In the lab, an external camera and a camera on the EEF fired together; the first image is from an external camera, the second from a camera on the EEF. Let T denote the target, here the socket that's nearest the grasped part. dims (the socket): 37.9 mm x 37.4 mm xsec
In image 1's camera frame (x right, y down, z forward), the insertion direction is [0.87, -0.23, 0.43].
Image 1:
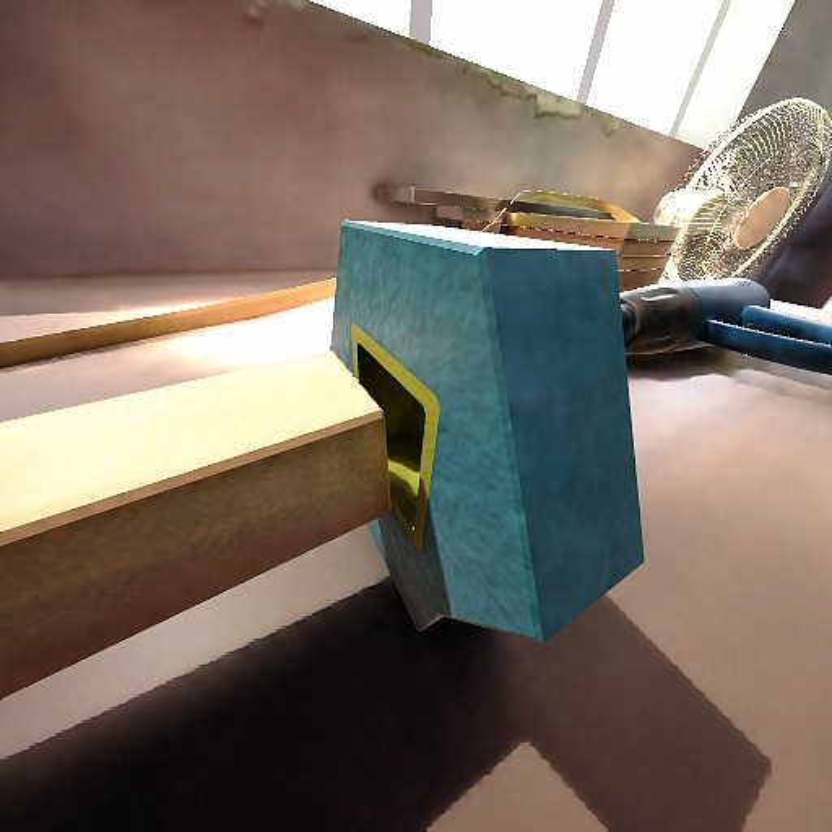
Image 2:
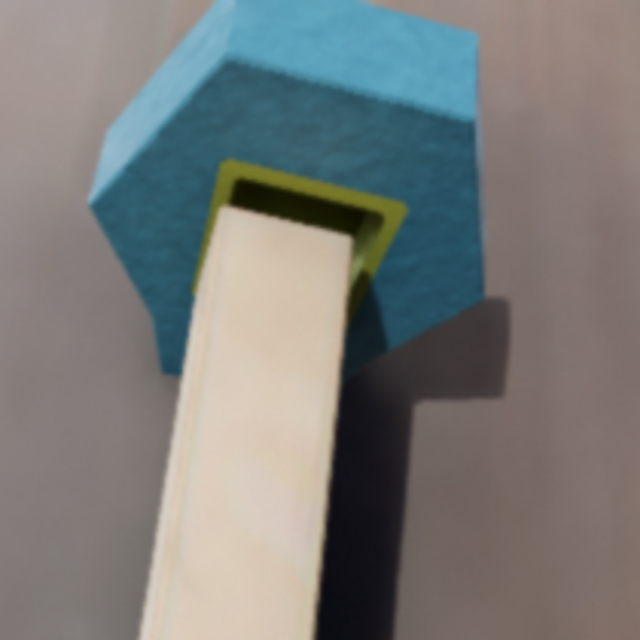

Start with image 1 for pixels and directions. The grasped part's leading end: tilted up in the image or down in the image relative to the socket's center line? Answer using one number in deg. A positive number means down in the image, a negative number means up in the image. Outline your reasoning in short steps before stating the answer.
Leading end at (362, 429)
50 mm back along its center line: (131, 508)
If it were straight, that would be at (122, 491)
The difference has a component of 18.9 px down in the image
At about 4.99 px/mm, that's 18.9 / 4.99 = 3.8 mm
Its rear end leans asin(3.8 / 50) = 4° that way, so its leading end points up in the image
Answer: -4
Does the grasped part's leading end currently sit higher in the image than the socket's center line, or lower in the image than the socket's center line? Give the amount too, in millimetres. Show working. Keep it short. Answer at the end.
Leading end at (362, 429), socket at (384, 433)
Gap along the axis ≈ 4.5 mm
Pushed straight in, it lands at (377, 426)
Its miss has a component of 8.9 px up in the image
Scale that way ≈ 3.69 px/mm
Offset = 8.9 / 3.69 = 2.4 mm
Answer: higher, 2.4 mm
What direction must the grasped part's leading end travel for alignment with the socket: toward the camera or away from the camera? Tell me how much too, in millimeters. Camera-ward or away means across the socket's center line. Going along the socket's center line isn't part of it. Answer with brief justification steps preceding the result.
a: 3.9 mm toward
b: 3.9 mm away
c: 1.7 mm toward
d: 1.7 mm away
Image 1: leading end at (362, 429), socket at (384, 433)
Image 2: leading end at (270, 266), socket at (290, 255)
Let g be the gap along the axis, d the offset away from image 1's camera, and s the offset downward in image 1
s ≈ -2.4 mm
In image 1 it looks 5.5 mm out along the axis: 0.94 g + 0.33 d + 0.01 s = 5.5
In image 2 it looks -4.6 mm across the axis (right is positive): -0.87 d + 0.5 s = -4.6
Solving: g = 4.5 mm, d = 3.9 mm
Answer: a
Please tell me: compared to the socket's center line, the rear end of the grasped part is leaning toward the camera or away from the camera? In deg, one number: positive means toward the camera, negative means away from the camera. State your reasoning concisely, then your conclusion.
If it were straight, the grasped part would be seen about 75° from end-on
It's seen about 76° from end-on
Its rear end leans 76 - 75 = 1° away from the camera, so its leading end points toward the camera
Answer: -1
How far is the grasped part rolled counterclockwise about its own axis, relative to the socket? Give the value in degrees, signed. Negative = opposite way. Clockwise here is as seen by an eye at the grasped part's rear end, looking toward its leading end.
-1
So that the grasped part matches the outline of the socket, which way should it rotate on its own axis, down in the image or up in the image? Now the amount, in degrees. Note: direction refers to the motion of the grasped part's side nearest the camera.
up, 1°
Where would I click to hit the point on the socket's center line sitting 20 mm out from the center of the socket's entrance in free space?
(306, 454)
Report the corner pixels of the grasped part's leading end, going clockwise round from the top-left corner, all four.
(332, 348), (386, 411), (392, 513), (348, 440)
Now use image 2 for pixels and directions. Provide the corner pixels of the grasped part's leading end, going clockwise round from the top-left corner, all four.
(220, 201), (356, 234), (312, 320), (195, 293)
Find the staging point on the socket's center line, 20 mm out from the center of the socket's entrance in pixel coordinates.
(281, 316)
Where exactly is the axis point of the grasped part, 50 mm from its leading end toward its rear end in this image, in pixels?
(247, 439)
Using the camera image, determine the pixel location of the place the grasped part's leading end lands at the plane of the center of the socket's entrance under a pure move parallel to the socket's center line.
(272, 252)
